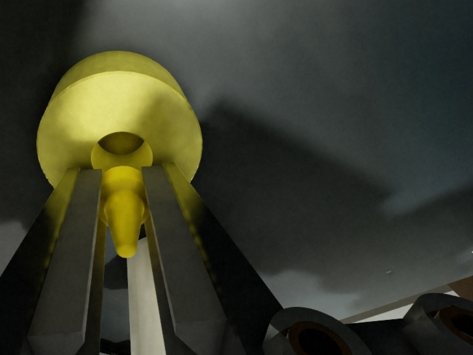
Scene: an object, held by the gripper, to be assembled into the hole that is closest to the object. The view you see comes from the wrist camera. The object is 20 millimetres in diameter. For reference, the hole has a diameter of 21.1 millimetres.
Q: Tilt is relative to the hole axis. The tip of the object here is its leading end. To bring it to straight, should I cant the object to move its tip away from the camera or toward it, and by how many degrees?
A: Tip toward the camera, 12°
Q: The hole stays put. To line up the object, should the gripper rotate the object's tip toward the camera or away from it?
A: Rotate the tip 12° toward the camera.
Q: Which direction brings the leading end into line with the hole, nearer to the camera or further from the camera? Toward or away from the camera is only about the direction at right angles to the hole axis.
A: nearer
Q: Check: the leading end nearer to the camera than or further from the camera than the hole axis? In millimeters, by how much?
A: further, 12 mm
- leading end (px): (123, 190)
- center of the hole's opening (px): (122, 160)
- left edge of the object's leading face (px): (95, 192)
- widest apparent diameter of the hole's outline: 62 px
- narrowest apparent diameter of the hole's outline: 53 px
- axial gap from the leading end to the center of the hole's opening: 2 mm
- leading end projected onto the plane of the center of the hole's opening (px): (122, 187)
